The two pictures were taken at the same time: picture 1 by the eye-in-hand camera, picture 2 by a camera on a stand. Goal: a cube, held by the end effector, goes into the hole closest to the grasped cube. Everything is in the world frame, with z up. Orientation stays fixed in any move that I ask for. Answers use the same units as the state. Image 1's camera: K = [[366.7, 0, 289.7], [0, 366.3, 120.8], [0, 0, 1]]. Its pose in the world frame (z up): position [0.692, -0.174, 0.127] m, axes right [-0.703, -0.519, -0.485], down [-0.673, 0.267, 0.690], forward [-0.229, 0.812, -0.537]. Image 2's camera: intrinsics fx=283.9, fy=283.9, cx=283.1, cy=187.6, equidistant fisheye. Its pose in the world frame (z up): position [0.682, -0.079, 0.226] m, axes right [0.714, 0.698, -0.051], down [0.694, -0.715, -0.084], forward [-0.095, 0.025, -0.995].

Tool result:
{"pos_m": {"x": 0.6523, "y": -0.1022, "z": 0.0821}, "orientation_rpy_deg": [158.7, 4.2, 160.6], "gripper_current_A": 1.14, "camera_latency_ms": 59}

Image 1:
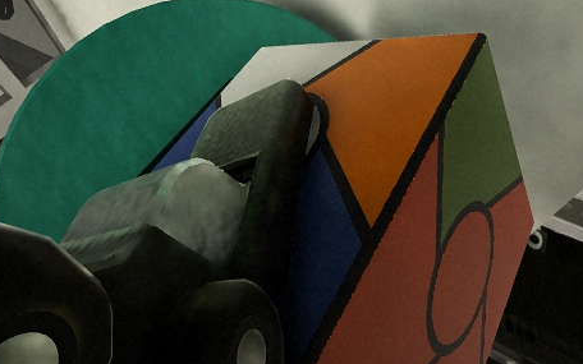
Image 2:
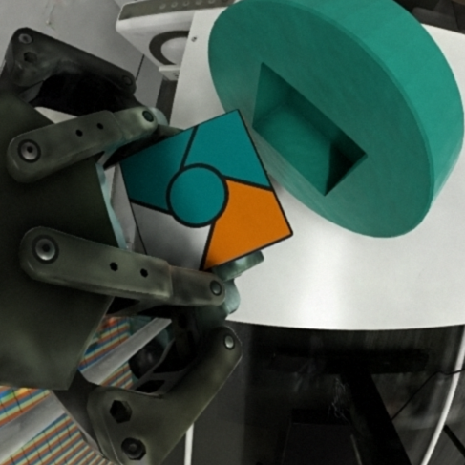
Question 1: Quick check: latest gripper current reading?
1.14 A
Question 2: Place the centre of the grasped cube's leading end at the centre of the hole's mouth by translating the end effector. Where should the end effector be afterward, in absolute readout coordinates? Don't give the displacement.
{"x": 0.6471, "y": -0.0740, "z": 0.0776}
